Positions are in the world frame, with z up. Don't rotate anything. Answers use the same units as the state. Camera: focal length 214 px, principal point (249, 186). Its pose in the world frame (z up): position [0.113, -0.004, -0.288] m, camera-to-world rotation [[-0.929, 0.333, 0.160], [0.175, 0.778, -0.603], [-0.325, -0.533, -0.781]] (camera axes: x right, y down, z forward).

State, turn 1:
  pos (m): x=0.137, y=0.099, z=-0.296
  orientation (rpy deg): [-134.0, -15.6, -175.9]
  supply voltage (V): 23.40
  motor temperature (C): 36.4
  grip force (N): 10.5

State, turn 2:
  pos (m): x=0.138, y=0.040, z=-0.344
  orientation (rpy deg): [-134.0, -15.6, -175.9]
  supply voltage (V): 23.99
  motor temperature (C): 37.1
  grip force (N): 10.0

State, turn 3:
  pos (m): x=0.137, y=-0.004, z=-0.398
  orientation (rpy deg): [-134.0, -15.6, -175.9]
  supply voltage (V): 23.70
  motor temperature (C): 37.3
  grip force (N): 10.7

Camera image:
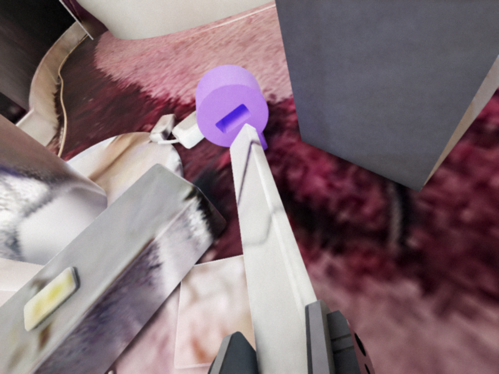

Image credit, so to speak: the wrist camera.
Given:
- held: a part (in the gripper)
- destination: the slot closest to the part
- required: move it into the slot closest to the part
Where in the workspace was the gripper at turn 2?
x=0.138, y=0.040, z=-0.344
